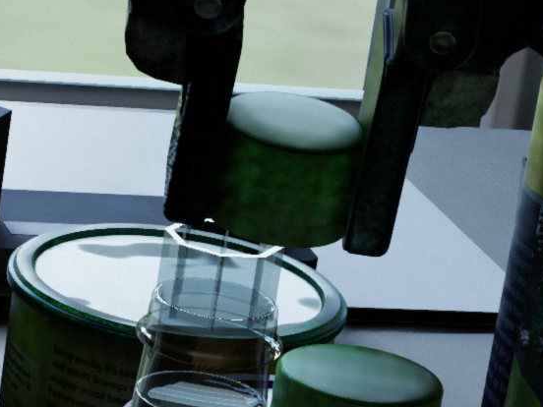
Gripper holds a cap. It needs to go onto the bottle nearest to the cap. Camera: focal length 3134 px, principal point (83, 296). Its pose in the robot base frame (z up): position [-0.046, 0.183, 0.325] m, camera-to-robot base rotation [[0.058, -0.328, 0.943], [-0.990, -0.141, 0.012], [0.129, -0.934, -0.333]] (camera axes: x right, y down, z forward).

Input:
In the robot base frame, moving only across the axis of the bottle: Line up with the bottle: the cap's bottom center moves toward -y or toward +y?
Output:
+y

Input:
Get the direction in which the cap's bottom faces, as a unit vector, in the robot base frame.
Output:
[0.12, 0.03, -0.99]

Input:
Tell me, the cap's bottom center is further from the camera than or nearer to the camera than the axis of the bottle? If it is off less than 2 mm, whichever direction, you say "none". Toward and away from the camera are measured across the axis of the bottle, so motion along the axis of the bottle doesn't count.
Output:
further

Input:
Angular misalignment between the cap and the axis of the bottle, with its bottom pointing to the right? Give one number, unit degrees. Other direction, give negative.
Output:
-2

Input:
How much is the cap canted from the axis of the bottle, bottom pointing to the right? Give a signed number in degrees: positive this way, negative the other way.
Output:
-2

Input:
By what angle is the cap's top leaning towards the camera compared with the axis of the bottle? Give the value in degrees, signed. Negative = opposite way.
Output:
7

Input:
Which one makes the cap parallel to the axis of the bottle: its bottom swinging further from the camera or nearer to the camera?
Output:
nearer

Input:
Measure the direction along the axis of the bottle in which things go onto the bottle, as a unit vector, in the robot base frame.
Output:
[0.00, 0.00, -1.00]

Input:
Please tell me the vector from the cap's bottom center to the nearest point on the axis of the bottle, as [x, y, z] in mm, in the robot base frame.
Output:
[-2.9, 8.1, 0.0]

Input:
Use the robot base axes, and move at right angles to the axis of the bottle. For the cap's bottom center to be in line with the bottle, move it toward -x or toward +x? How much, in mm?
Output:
2.9 mm -x
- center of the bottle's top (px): (225, 237)
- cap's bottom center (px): (275, 214)
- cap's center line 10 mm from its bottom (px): (285, 162)
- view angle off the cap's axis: 66 degrees
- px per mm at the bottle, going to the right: 5.9
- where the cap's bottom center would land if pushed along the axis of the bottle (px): (271, 239)
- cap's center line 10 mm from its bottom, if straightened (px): (284, 159)
